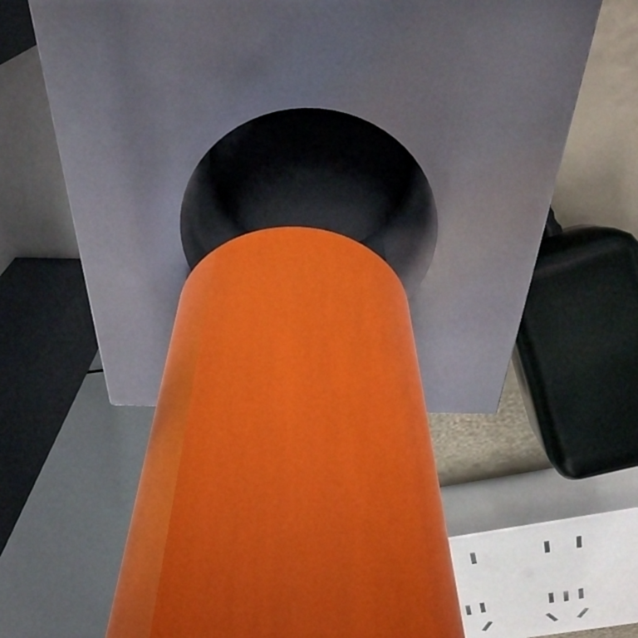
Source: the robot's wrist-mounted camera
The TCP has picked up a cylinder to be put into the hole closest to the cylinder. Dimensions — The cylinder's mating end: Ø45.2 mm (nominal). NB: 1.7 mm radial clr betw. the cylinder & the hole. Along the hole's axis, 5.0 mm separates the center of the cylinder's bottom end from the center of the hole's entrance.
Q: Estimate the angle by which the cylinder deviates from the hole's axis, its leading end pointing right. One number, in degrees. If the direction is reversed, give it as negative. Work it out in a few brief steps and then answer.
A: Leading end at (294, 318)
50 mm back along its center line: (289, 559)
If it were straight, that would be at (284, 525)
The difference has a component of 5.4 px right
At about 7.22 px/mm, that's 5.4 / 7.22 = 0.7 mm
Its tail end leans asin(0.7 / 50) = 1° that way, so its leading end points left
Answer: -1
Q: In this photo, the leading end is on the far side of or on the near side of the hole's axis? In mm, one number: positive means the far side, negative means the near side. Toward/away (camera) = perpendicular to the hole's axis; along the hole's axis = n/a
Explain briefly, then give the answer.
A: Leading end at (294, 318), hole at (309, 236)
Gap along the axis ≈ 5.0 mm
Pushed straight in, it lands at (295, 304)
Its miss has a component of 68.2 px to the far side
Scale that way ≈ 4.36 px/mm
Offset = 68.2 / 4.36 = 15.6 mm
Answer: 15.6
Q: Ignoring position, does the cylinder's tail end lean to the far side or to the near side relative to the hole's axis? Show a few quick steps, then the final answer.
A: Leading end at (294, 318)
50 mm back along its center line: (289, 559)
If it were straight, that would be at (284, 525)
The difference has a component of 37.2 px to the far side
At about 4.57 px/mm, that's 37.2 / 4.57 = 8.1 mm
Its tail end leans asin(8.1 / 50) = 9° that way, so its leading end points to the near side
Answer: Far side
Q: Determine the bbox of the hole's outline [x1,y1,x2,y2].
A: [182, 106, 438, 340]
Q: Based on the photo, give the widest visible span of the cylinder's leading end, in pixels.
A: 229 px
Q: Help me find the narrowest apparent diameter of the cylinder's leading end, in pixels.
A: 166 px
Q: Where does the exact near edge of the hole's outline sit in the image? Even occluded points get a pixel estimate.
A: (314, 105)
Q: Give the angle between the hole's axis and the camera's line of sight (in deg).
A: 27°
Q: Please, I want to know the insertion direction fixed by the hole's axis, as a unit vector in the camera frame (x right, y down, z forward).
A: [-0.01, -0.56, 0.83]
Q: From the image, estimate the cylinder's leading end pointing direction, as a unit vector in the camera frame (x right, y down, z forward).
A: [-0.01, -0.69, 0.73]
